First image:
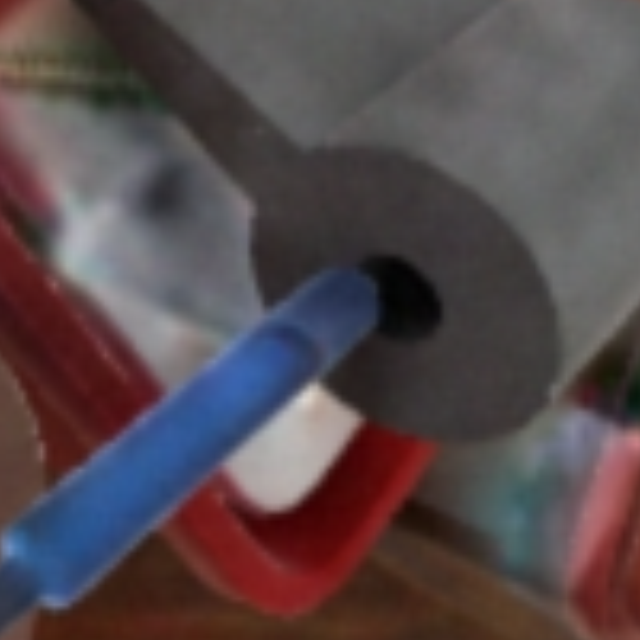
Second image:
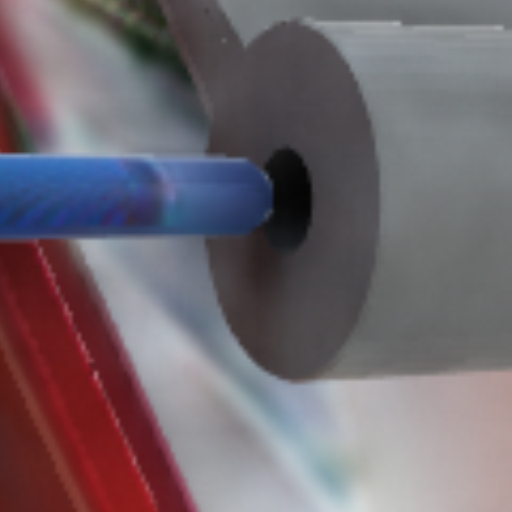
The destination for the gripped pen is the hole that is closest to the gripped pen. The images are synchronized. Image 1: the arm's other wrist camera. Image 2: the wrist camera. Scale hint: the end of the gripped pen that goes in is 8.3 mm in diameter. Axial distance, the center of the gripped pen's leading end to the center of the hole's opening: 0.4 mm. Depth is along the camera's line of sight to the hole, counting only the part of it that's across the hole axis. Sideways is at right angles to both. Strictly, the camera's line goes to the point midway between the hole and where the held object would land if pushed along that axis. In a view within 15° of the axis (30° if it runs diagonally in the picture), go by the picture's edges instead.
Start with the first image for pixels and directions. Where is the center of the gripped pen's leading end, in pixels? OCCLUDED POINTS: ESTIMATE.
[357, 290]

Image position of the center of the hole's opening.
[394, 299]

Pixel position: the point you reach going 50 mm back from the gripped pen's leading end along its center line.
[59, 547]

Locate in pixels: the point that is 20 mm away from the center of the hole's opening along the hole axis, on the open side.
[291, 394]

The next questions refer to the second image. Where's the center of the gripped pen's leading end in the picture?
[262, 196]

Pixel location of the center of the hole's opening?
[285, 200]

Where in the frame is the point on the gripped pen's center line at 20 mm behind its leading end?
[82, 196]

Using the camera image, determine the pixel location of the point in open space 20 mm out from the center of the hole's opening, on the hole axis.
[104, 201]

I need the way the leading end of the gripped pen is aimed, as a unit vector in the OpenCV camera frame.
[0.91, 0.04, 0.41]

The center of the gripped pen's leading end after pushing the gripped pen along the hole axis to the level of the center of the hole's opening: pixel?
[265, 196]

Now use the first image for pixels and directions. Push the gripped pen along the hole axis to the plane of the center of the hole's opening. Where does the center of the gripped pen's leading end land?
[359, 288]

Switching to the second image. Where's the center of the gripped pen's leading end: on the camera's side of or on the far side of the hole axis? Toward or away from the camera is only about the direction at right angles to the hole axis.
far side

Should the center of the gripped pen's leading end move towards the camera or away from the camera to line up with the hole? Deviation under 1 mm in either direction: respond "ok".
towards

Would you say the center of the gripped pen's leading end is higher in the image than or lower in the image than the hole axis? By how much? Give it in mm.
0 mm

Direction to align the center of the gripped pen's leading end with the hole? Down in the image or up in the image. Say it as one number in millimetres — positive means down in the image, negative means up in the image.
0

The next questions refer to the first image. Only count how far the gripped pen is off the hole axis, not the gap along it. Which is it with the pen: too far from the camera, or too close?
Too far from the camera, 2 mm.

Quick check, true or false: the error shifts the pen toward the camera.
False
